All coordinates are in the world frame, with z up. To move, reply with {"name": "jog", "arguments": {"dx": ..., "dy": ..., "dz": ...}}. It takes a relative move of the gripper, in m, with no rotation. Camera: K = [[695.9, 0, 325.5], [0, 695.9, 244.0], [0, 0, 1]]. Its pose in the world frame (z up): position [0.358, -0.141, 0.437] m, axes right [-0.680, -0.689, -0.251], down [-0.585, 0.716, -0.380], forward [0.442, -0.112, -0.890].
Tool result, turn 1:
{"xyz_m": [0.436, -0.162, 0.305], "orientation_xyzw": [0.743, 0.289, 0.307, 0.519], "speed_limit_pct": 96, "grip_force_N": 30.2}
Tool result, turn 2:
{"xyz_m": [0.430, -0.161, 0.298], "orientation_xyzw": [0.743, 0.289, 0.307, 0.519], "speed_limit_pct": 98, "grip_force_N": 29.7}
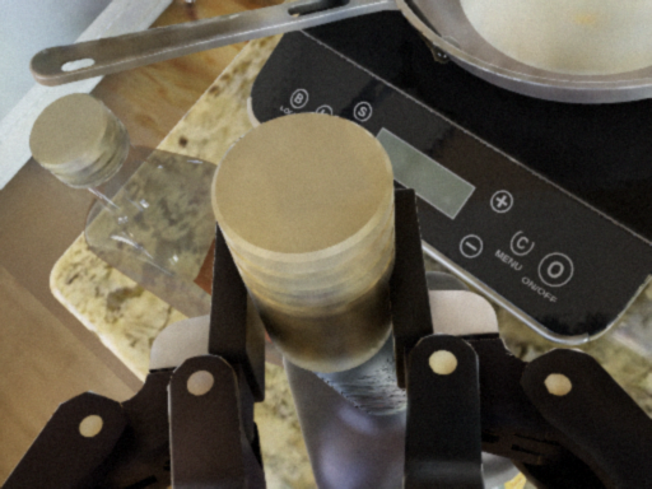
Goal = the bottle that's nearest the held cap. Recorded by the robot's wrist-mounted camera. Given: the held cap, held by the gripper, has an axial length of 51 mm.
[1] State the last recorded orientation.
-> [0.743, 0.289, 0.307, 0.519]

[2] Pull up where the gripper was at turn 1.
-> [0.436, -0.162, 0.305]

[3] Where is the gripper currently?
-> [0.430, -0.161, 0.298]

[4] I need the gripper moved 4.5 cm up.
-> {"name": "jog", "arguments": {"dx": 0.000, "dy": 0.000, "dz": 0.045}}
